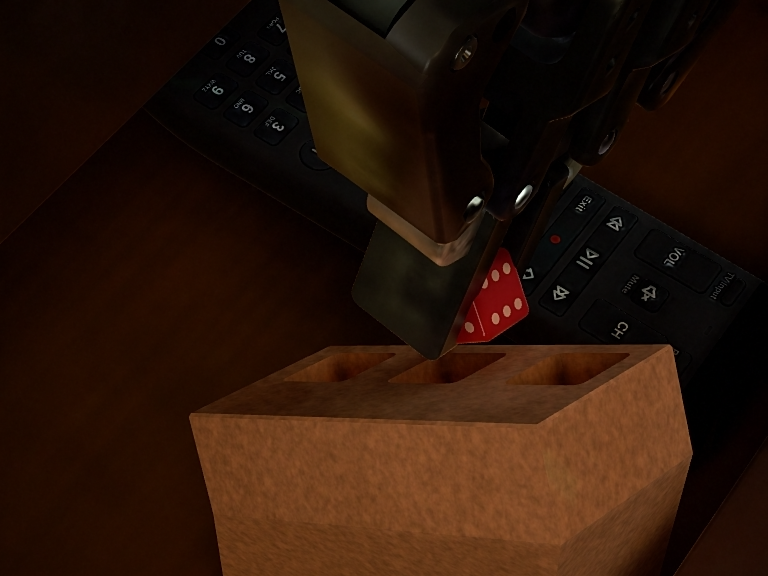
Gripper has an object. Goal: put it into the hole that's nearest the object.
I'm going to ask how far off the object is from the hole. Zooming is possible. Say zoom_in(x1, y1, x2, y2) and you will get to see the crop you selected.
zoom_in(300, 120, 690, 510)
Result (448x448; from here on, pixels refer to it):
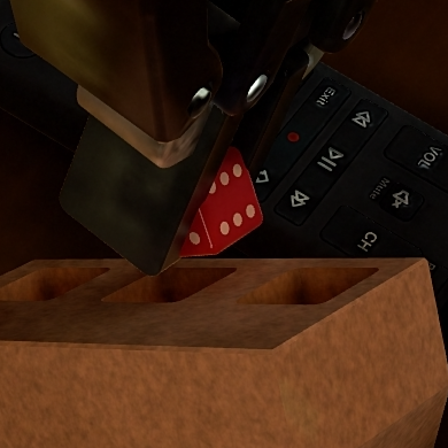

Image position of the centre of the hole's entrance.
x=169, y=284

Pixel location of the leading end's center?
x=211, y=242

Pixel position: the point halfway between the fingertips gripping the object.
x=149, y=215

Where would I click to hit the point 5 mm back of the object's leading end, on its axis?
x=201, y=214

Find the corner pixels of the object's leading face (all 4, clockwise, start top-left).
x=152, y=262, x=204, y=228, x=269, y=223, x=218, y=257

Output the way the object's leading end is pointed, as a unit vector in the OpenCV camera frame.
[0.31, 0.92, 0.22]

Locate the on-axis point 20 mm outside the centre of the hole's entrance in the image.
x=143, y=166

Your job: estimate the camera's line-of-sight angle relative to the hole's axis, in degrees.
75

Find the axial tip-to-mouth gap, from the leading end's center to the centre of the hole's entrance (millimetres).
5.8

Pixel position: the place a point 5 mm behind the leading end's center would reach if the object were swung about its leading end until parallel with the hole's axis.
x=204, y=213

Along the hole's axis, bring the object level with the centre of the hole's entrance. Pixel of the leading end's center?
x=218, y=276

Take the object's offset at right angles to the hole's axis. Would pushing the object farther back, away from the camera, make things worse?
No

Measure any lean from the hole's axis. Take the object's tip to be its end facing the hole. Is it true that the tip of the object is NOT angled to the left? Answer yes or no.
yes

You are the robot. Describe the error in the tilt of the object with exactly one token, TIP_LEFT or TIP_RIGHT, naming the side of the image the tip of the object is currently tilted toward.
TIP_RIGHT

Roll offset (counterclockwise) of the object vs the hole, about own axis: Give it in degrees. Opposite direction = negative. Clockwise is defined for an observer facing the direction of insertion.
-1
